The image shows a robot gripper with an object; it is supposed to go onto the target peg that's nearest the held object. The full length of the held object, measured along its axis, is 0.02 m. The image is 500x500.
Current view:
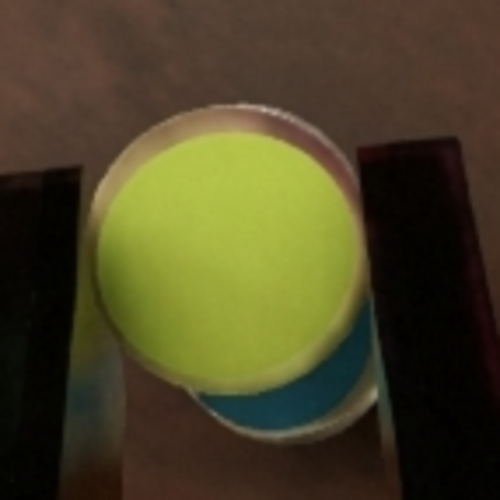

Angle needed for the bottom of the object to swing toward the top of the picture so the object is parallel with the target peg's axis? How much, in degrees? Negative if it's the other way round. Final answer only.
-11
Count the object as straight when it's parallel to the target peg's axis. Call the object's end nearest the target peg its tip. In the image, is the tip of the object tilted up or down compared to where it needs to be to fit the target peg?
up
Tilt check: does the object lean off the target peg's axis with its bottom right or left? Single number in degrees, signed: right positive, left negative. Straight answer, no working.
0
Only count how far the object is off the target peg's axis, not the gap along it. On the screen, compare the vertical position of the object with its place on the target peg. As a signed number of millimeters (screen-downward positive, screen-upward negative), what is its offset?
-4.7 mm
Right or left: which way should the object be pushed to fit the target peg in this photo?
It should be pushed to the right.
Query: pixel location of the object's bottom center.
[241, 233]
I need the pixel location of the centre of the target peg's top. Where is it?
[279, 314]
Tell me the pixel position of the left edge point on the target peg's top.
[160, 314]
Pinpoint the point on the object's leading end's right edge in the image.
[370, 232]
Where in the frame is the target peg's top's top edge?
[279, 195]
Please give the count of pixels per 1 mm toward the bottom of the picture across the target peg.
13.1
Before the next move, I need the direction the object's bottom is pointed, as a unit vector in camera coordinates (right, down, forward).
[0.04, -0.05, 1.00]
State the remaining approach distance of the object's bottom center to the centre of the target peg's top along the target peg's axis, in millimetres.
Can't tell exactly from nearly end-on: probably 4 to 22 mm. A look from the side would help.
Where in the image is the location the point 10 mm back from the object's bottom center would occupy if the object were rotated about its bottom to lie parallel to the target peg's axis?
[233, 213]
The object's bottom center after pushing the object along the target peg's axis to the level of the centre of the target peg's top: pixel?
[248, 252]
